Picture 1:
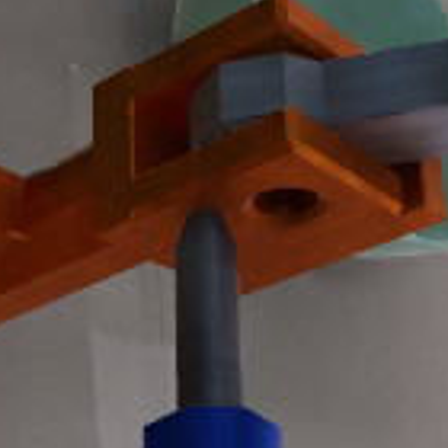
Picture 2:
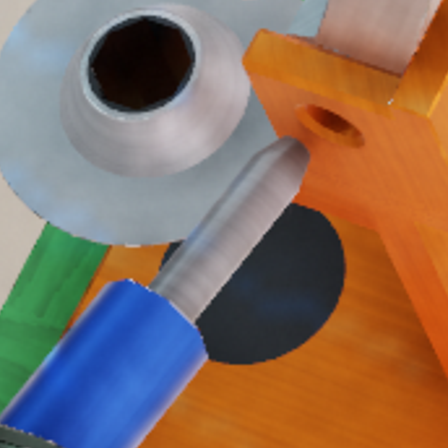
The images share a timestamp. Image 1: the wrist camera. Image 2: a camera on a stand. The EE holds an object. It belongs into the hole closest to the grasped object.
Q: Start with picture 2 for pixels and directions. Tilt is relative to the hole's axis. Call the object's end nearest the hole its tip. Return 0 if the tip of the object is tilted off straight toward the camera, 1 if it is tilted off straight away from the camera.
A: 1

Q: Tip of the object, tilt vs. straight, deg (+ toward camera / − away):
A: -3°

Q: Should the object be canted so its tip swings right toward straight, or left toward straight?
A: Left

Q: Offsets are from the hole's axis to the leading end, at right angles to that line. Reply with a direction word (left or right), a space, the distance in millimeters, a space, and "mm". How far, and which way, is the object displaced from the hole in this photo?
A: left 2.0 mm

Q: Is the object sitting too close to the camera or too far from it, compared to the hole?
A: Too far

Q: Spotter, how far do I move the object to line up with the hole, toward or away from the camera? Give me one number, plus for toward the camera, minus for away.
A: +7.7 mm
